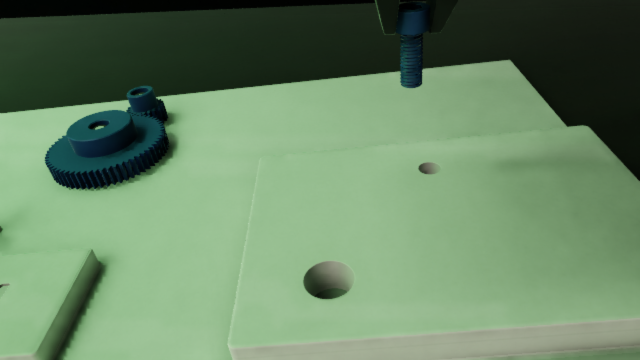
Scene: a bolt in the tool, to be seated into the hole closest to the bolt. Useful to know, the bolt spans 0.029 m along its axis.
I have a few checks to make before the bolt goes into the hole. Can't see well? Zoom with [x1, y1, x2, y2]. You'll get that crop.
[300, 0, 560, 260]
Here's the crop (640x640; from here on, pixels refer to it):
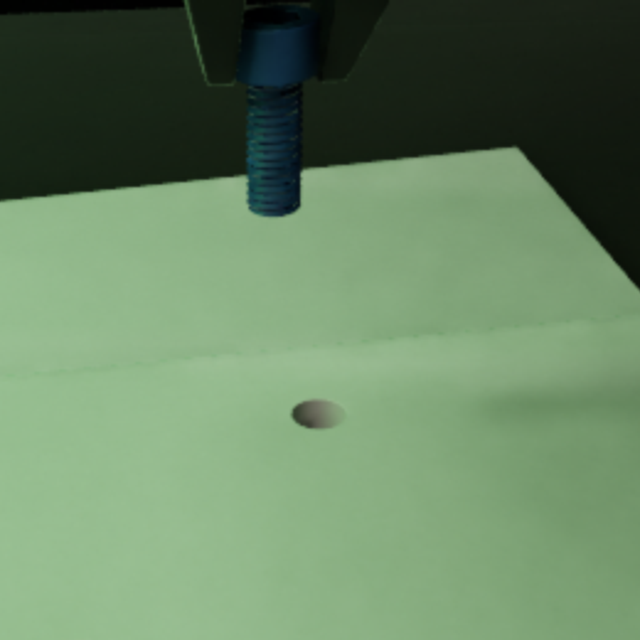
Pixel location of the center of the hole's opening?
[319, 413]
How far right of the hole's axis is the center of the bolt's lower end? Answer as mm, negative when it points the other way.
-7
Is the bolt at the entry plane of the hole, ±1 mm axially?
no
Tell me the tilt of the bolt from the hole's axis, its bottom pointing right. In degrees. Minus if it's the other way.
0
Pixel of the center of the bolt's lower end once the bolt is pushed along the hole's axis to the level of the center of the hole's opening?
[274, 410]
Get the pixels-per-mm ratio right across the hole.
6.0
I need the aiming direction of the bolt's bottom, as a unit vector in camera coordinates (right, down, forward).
[0.10, 0.82, 0.56]
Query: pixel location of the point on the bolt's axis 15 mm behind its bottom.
[273, 111]
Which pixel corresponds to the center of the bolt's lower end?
[273, 206]
